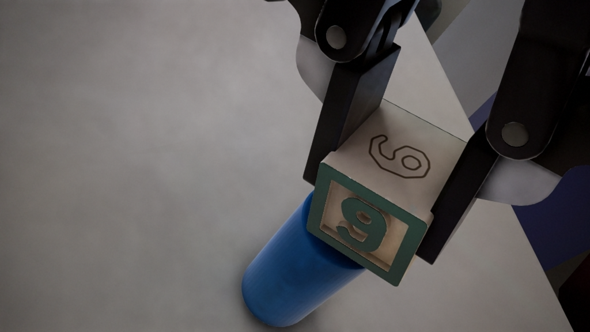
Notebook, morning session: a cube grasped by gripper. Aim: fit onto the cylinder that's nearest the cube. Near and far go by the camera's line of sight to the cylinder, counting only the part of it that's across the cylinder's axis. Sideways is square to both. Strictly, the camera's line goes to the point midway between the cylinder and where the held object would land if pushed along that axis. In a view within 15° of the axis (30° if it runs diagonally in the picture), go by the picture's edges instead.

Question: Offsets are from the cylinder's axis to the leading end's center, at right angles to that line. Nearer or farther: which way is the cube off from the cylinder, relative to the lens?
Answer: Farther
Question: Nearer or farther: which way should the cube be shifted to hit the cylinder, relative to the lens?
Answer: Nearer
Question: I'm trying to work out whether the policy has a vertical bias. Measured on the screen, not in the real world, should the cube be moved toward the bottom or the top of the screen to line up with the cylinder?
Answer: Top
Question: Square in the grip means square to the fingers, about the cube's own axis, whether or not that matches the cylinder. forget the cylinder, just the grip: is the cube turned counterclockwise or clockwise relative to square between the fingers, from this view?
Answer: counterclockwise
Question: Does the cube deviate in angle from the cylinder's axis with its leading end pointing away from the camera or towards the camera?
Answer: away
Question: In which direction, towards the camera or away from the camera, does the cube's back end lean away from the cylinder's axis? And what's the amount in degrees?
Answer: towards, 6°
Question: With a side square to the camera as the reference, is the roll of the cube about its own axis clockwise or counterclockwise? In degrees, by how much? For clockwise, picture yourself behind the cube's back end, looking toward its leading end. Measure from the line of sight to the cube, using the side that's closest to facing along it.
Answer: clockwise, 13°
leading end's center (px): (376, 222)
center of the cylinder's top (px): (347, 222)
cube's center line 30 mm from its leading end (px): (402, 155)
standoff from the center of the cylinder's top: 8 mm
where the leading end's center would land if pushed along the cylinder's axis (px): (364, 233)
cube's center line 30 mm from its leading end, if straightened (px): (435, 172)
